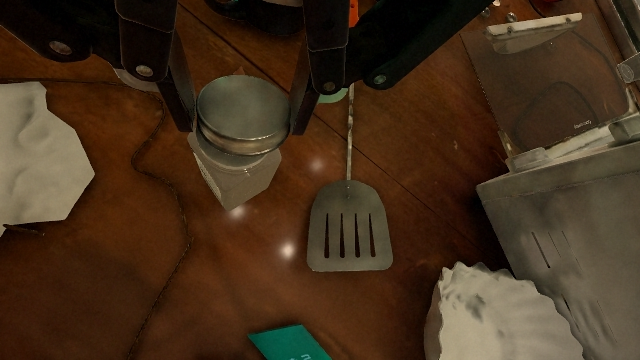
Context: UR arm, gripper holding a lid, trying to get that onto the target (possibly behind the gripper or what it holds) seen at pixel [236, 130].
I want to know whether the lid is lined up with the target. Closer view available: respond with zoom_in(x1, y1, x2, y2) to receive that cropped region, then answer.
zoom_in(160, 60, 340, 240)
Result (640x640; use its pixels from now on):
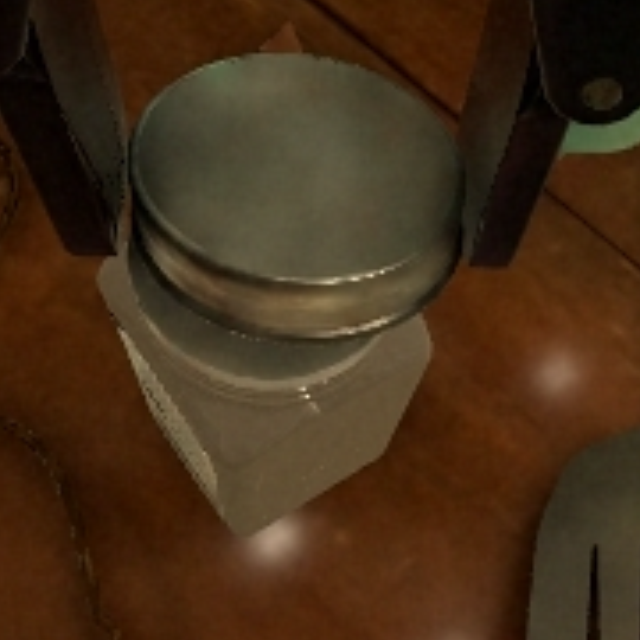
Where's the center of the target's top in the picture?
(270, 252)
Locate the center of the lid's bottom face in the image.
(304, 218)
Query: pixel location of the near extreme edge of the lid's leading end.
(302, 348)
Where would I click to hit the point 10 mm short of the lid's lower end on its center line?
(304, 165)
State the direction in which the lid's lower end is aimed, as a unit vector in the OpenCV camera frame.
[-0.23, 0.53, 0.82]
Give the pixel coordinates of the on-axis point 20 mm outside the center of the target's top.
(269, 186)
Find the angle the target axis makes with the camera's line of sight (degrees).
24.0°
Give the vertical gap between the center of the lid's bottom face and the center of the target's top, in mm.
8.2 mm
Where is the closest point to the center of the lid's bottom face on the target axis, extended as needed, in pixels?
(270, 227)
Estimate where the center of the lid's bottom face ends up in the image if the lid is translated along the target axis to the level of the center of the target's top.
(303, 243)
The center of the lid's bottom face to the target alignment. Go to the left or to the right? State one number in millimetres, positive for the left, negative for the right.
4.5
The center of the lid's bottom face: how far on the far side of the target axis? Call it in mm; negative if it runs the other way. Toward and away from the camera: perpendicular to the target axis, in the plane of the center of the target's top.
1.7
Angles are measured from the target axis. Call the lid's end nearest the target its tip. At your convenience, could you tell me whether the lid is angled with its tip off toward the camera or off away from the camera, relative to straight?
Toward
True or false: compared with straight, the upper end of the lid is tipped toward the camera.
False
